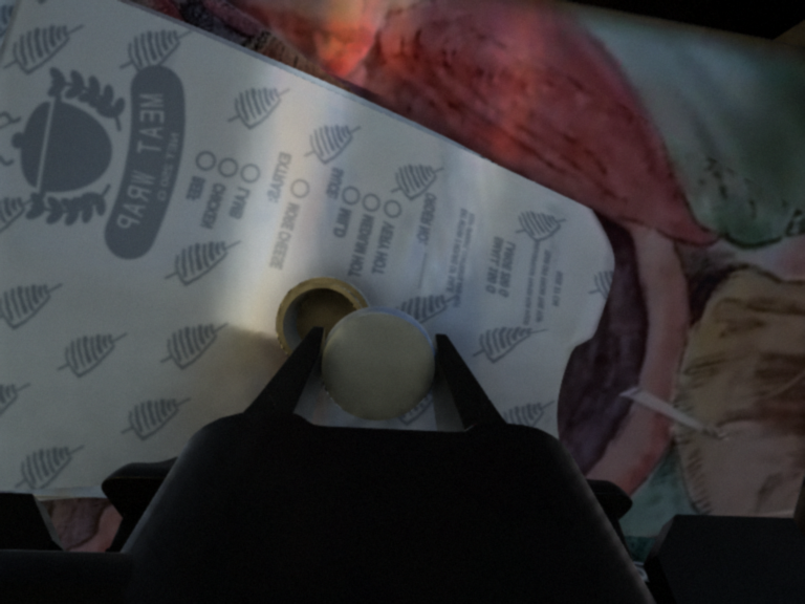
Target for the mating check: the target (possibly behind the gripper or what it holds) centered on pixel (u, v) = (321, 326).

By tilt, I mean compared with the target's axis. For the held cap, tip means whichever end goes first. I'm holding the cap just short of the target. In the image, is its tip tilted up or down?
Up
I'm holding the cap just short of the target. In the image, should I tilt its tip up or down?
Down
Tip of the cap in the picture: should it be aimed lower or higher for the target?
lower
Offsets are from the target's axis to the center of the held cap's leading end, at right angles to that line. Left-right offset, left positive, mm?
-22 mm
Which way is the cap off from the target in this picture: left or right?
right
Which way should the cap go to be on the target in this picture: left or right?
left
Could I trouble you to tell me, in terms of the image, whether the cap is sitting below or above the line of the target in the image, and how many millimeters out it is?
Below, 11 mm
